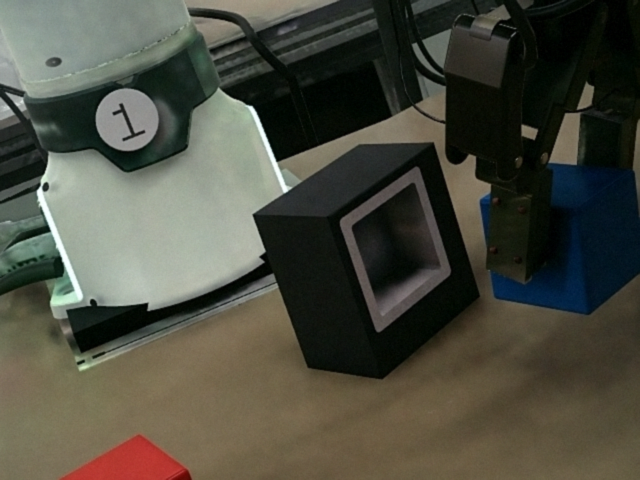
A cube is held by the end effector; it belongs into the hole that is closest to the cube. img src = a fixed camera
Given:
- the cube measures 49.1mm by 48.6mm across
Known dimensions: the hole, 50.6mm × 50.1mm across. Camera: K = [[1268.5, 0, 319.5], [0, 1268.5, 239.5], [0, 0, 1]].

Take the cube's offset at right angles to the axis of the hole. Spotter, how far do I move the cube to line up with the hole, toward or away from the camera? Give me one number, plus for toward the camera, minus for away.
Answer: -5.0 mm
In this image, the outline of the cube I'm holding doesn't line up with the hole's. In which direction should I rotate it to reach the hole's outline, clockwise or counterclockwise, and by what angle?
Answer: Counterclockwise, 4.8°.
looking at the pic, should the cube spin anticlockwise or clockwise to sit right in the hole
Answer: anticlockwise
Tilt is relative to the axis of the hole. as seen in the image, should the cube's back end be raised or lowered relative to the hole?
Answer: it should be raised.
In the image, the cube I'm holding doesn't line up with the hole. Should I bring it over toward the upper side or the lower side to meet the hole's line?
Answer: lower
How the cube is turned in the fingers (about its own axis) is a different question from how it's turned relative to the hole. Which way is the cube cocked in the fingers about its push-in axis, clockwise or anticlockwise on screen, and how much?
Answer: clockwise, 1.7°
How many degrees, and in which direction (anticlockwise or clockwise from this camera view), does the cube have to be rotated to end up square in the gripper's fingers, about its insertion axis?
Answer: 1.7°, anticlockwise
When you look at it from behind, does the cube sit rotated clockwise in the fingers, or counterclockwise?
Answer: clockwise
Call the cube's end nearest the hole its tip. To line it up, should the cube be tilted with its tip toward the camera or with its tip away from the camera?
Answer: Tilt it 3.2° with its tip away from the camera.
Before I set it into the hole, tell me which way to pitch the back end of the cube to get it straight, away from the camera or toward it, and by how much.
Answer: Toward the camera by 3.2°
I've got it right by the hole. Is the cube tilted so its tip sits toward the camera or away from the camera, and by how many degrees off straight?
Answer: Tip toward the camera, 3.2°
